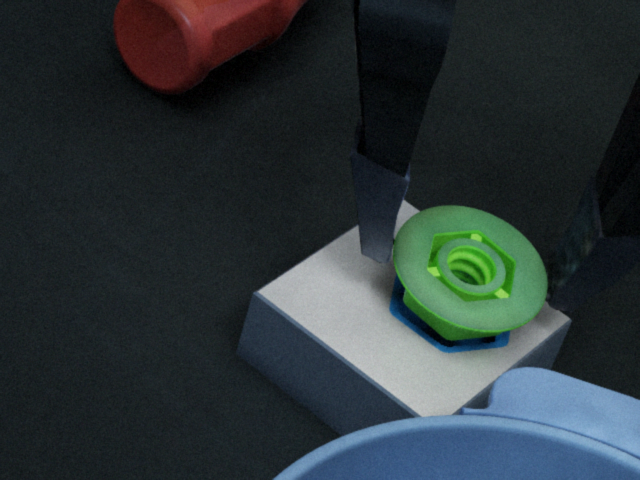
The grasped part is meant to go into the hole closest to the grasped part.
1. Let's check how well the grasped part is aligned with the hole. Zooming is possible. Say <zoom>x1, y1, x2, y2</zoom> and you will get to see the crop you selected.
<zoom>350, 180, 550, 380</zoom>
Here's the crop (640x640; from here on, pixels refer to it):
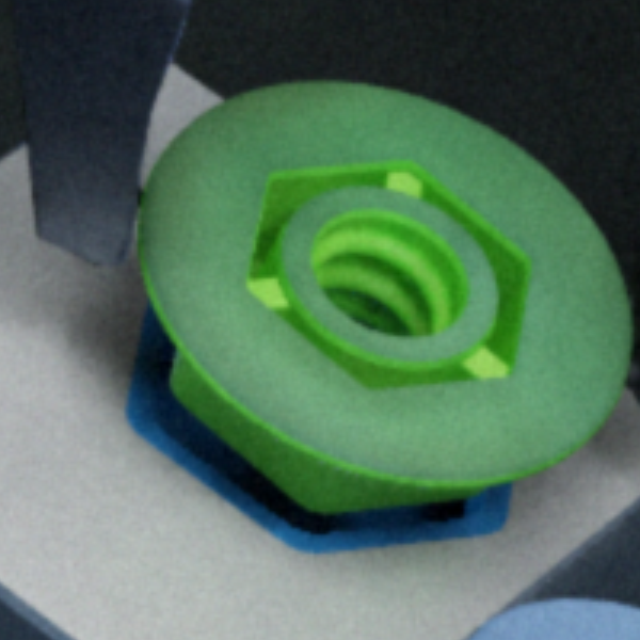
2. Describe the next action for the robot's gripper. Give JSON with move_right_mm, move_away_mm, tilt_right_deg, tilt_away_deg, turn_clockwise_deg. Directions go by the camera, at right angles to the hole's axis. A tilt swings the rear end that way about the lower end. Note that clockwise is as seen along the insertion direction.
{"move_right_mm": -0.1, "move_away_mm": 0.2, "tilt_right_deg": -4, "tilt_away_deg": 6, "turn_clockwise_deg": 0}
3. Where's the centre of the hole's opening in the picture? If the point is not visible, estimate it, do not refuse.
(327,402)
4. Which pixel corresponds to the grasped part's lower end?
(338,377)
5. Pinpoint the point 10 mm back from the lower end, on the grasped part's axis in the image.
(381,289)
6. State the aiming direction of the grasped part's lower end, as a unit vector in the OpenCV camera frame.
[-0.26, 0.64, 0.72]
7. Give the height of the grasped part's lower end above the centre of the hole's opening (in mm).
2.9 mm
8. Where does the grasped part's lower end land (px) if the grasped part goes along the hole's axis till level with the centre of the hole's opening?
(328,405)
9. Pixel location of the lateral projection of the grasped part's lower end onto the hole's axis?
(337,374)
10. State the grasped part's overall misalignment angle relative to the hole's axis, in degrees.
7°
